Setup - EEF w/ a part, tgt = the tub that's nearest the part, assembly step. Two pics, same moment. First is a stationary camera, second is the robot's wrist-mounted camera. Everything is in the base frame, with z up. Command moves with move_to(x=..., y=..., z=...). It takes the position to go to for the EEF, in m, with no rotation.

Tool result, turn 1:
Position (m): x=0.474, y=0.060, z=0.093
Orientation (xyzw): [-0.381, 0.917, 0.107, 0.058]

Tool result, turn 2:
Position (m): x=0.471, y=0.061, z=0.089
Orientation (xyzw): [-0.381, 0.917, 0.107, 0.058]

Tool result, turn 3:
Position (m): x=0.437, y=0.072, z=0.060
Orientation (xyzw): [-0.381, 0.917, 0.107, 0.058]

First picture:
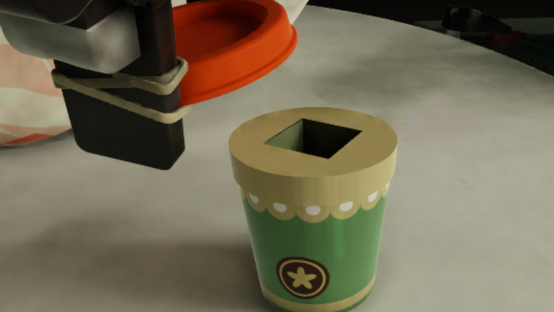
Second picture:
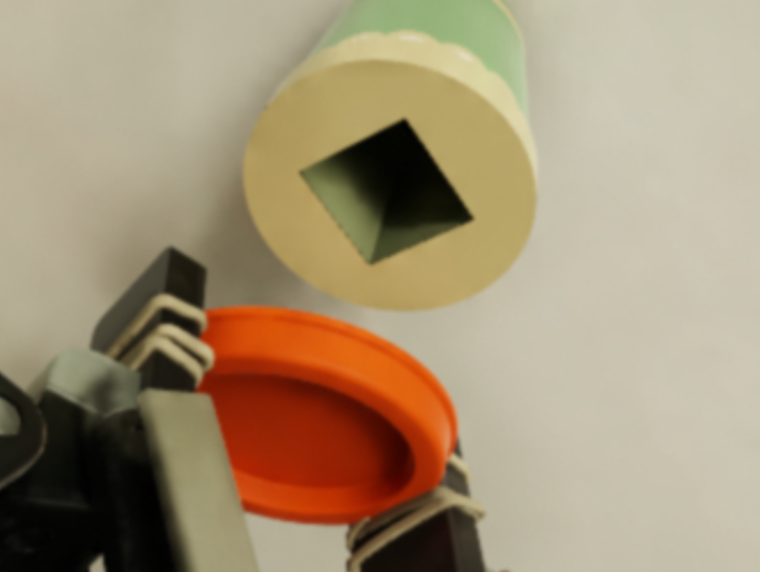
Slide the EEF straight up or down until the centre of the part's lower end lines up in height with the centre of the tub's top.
move_to(x=0.437, y=0.072, z=0.038)

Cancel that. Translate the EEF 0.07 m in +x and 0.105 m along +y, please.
move_to(x=0.507, y=0.177, z=0.060)

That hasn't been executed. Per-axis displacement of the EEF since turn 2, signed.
x=-0.034, y=0.011, z=-0.029

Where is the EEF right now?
x=0.437, y=0.072, z=0.060
